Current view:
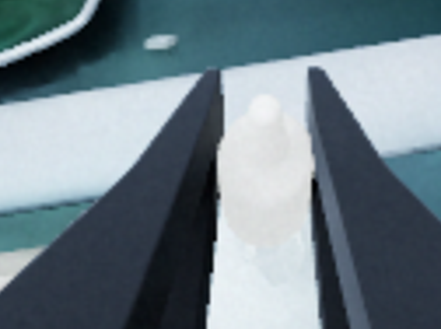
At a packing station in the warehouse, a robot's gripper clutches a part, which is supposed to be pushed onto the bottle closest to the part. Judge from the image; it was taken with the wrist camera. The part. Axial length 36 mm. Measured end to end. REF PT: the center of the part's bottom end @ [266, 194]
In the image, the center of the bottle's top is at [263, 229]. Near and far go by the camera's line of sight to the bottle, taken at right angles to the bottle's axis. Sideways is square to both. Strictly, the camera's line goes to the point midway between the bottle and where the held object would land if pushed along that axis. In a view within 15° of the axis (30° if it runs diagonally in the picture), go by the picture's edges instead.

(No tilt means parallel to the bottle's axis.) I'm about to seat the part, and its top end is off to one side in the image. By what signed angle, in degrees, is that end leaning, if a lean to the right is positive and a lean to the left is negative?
8°
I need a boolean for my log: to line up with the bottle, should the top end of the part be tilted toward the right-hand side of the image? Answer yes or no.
no
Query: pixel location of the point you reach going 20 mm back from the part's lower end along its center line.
[262, 150]
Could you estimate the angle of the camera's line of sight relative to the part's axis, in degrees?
18
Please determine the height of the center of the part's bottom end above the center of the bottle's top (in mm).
17.8
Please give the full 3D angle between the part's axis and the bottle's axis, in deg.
9
